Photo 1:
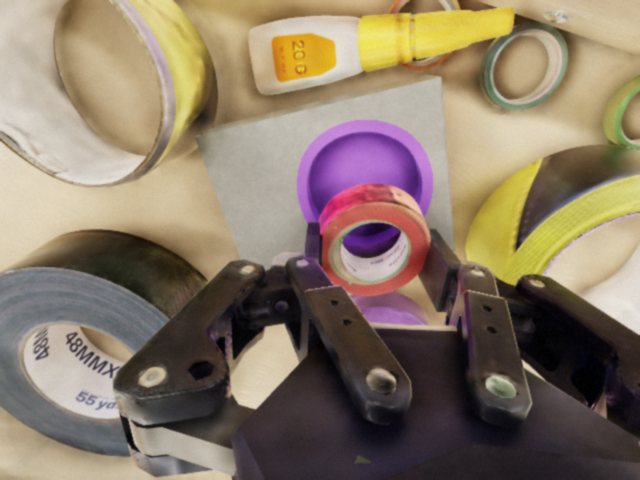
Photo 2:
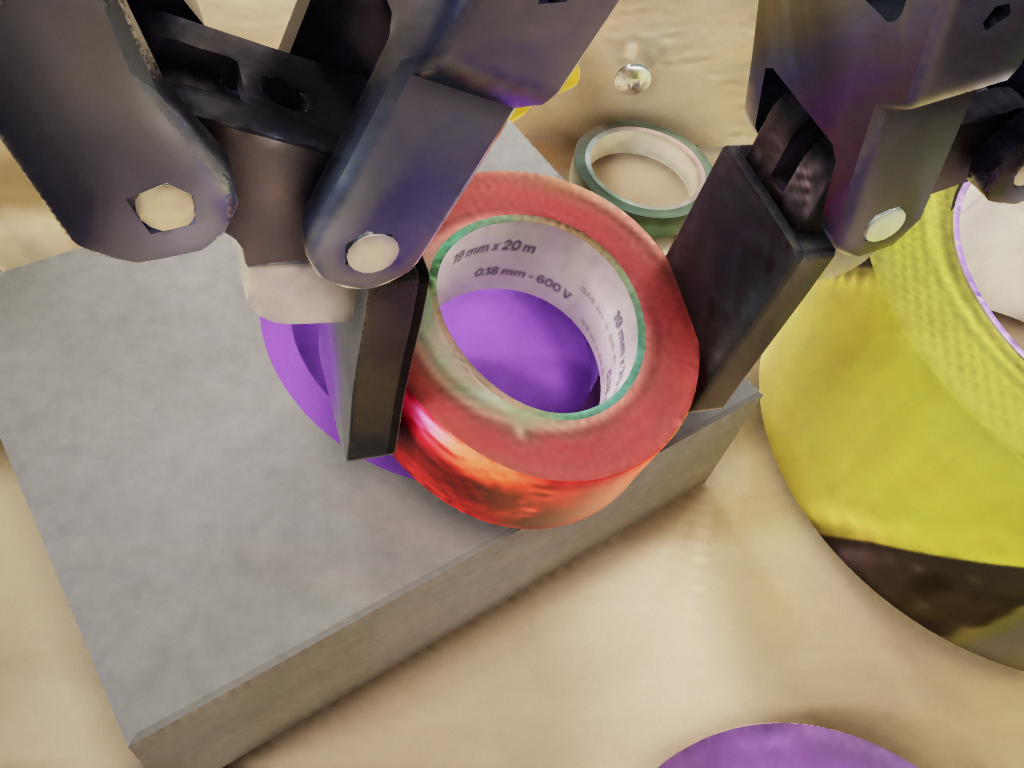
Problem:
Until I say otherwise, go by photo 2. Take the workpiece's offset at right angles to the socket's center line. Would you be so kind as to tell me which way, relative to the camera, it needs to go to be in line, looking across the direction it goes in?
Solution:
Away from the camera
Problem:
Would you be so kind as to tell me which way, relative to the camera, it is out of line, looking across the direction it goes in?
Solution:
Toward the camera
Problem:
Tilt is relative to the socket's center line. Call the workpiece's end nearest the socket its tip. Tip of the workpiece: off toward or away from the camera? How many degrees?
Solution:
Away, 6.0°
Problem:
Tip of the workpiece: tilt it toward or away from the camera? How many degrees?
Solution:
Toward, 6.0°
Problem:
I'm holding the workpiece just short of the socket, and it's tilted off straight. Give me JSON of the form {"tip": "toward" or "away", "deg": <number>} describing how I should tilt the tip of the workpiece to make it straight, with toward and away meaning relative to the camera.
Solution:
{"tip": "toward", "deg": 6.0}
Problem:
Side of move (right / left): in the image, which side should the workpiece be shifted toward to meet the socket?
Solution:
Left
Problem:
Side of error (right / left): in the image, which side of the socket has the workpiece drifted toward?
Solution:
Right
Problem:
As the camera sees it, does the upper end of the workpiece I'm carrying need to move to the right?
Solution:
No
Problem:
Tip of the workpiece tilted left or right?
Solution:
Left
